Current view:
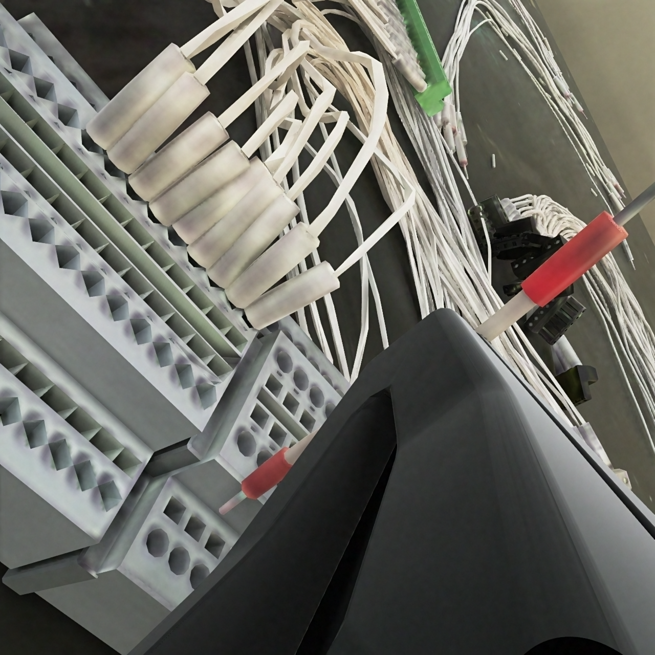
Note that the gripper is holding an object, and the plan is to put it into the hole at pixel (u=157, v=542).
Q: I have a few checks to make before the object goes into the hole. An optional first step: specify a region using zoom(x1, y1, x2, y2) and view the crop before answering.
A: zoom(120, 400, 370, 650)
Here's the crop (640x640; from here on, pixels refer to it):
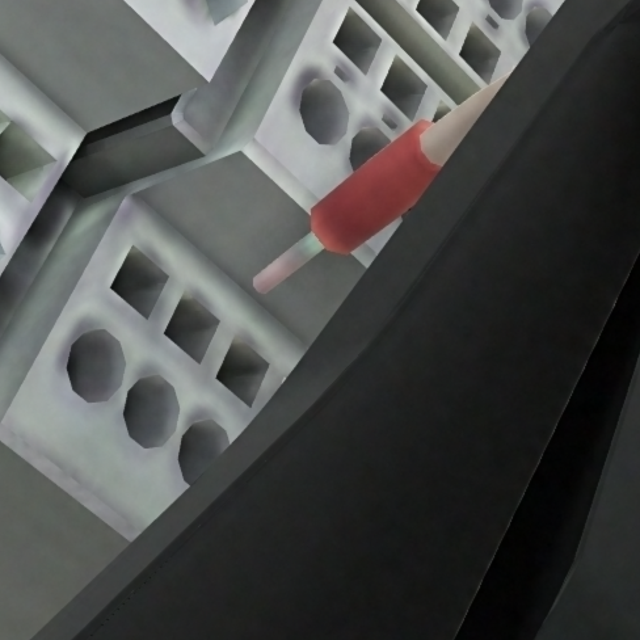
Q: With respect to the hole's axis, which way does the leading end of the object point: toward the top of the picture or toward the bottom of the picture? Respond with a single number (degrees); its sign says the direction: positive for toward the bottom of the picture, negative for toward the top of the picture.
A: +14.1
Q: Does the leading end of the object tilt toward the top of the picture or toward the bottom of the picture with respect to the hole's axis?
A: down
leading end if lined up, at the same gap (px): (198, 337)
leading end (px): (260, 284)
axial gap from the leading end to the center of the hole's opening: 9.9 mm
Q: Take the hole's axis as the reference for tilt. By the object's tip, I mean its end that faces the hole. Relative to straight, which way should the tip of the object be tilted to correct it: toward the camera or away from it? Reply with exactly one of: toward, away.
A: toward
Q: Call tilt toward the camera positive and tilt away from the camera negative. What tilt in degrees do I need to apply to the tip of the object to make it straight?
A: +3.2°
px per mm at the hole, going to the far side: 13.2
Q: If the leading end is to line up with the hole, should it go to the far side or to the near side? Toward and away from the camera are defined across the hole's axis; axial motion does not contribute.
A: near side
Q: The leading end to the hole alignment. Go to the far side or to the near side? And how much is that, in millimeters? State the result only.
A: 5.8 mm to the near side
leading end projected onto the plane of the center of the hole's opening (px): (159, 313)
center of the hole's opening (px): (95, 365)
